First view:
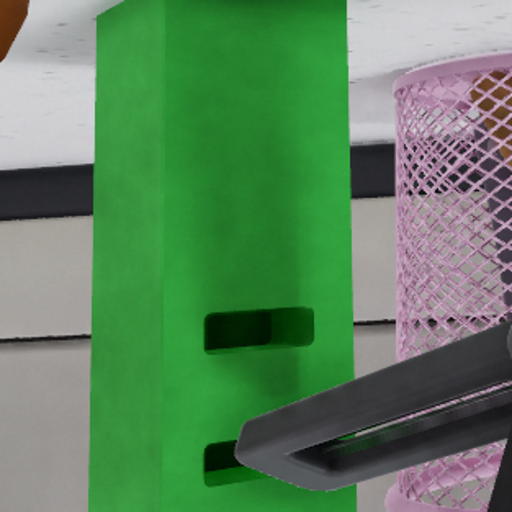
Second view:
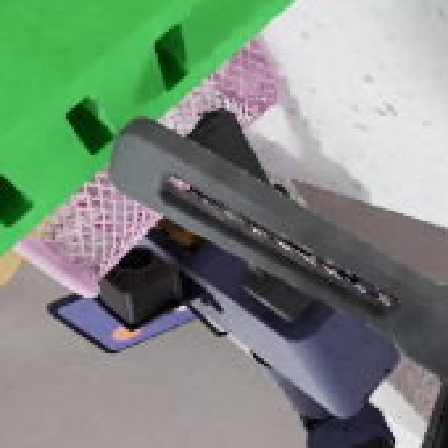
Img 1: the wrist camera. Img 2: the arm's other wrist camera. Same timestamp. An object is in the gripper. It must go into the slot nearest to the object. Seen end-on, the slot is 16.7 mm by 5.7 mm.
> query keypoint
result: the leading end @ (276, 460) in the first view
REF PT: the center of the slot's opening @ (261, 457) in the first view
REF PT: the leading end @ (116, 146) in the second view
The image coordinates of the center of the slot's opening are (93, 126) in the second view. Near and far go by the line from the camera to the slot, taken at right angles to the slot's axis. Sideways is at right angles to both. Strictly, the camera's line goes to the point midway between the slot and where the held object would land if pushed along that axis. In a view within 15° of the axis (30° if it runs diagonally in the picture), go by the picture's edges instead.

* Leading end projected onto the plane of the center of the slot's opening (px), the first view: (260, 457)
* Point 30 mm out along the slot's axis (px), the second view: (238, 248)
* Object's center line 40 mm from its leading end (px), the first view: (462, 397)
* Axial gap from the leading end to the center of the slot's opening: 5 mm
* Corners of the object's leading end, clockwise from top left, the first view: (237, 425), (322, 459), (313, 495), (226, 461)
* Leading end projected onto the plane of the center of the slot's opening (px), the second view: (92, 126)
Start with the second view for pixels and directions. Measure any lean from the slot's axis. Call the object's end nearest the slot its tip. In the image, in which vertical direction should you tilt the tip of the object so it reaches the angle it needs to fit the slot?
Up
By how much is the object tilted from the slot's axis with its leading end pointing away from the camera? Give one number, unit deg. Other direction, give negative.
-10
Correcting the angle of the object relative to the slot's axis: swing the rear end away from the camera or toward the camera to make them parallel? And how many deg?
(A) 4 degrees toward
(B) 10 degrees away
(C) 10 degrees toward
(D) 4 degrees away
C
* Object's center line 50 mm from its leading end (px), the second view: (380, 293)
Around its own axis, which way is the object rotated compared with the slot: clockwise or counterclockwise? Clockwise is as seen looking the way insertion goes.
Clockwise
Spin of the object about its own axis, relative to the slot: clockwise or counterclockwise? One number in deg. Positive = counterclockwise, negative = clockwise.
-26
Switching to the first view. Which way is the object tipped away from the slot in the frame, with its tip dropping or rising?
dropping
